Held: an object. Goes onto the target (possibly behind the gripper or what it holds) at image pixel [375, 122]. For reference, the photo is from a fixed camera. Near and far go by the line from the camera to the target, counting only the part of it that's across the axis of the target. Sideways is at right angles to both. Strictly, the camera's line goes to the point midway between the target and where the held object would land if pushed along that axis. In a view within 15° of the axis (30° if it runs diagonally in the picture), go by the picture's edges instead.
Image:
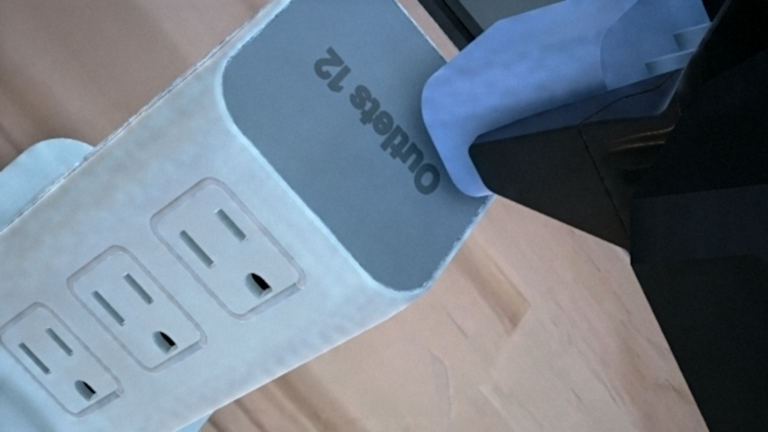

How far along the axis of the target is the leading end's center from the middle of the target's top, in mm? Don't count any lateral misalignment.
6 mm
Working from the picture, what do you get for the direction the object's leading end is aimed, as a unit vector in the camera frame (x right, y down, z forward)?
[-0.72, 0.14, 0.68]
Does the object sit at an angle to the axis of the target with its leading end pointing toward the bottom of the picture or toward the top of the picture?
Up
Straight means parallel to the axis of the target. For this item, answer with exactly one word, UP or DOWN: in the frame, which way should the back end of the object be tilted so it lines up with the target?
UP
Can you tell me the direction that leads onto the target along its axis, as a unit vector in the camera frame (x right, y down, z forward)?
[-0.61, 0.37, 0.70]
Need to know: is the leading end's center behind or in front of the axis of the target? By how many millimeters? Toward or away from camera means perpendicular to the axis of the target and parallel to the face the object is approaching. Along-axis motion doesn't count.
Behind, 25 mm
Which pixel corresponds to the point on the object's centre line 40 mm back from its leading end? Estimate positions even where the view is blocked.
(653, 65)
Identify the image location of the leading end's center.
(489, 106)
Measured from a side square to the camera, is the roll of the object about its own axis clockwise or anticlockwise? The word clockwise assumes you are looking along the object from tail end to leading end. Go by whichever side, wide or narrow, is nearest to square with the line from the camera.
Anticlockwise
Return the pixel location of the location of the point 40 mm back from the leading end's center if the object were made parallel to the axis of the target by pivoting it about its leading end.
(630, 16)
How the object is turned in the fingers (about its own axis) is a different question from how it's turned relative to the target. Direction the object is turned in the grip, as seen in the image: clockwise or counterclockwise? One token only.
clockwise
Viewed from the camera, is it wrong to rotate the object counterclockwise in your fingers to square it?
No
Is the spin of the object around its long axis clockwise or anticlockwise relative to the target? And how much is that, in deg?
Clockwise, 6°
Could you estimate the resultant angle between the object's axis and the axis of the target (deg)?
15°
